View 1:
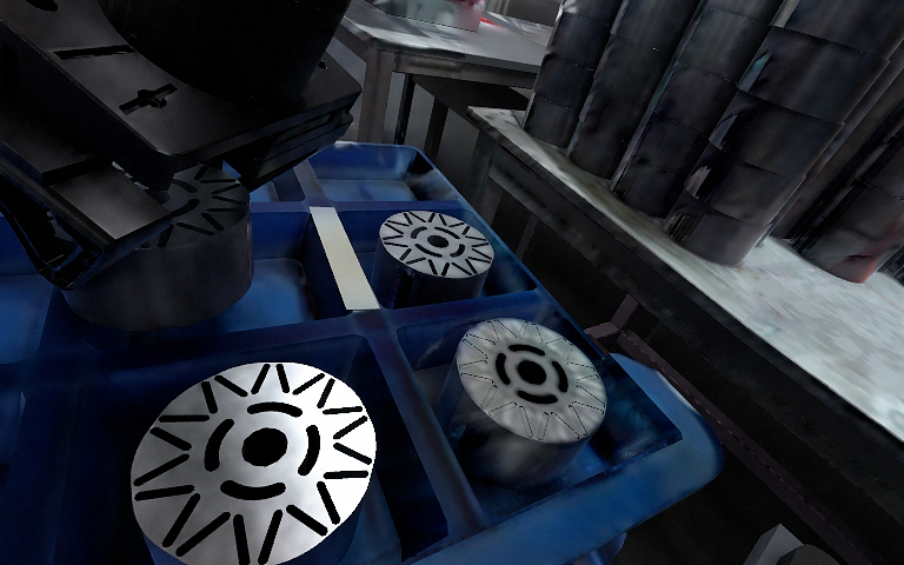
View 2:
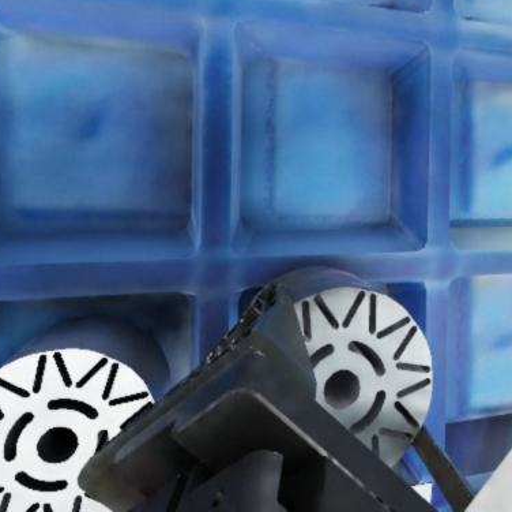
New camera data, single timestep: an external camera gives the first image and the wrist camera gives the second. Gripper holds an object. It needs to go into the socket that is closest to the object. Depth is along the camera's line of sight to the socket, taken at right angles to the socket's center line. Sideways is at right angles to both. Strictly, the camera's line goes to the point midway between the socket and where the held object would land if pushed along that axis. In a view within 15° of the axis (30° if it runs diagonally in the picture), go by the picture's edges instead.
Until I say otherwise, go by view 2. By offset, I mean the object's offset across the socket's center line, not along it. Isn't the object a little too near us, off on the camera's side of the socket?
Yes
